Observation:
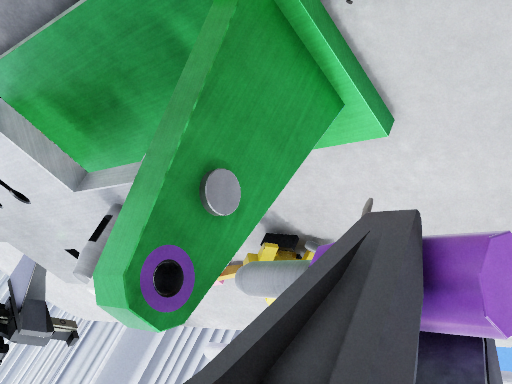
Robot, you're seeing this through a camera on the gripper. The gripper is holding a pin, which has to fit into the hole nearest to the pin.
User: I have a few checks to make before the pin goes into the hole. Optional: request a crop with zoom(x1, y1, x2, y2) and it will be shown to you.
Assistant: zoom(130, 144, 370, 384)
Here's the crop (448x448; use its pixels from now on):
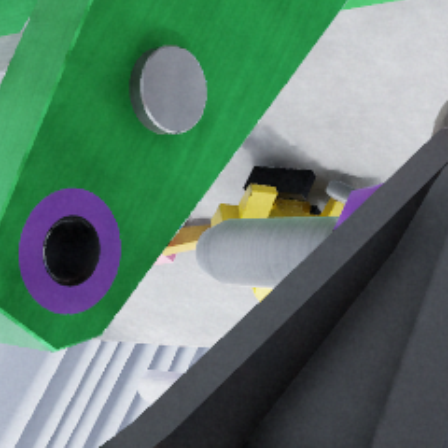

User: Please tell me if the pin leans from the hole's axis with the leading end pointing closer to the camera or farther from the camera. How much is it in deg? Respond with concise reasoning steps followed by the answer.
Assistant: Leading end at (213, 251)
10 mm back along its center line: (263, 252)
If it were straight, that would be at (273, 253)
The difference has a component of 8.5 px closer to the camera
At about 5.87 px/mm, that's 8.5 / 5.87 = 1.4 mm
Its back end leans asin(1.4 / 10) = 8° that way, so its leading end points farther from the camera
So: Farther, 8 deg
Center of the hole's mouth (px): (71, 250)
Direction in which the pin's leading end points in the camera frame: [-0.60, 0.12, 0.79]
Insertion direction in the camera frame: [-0.71, 0.10, 0.70]
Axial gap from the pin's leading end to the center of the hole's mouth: 29.0 mm
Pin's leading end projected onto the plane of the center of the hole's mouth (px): (74, 248)
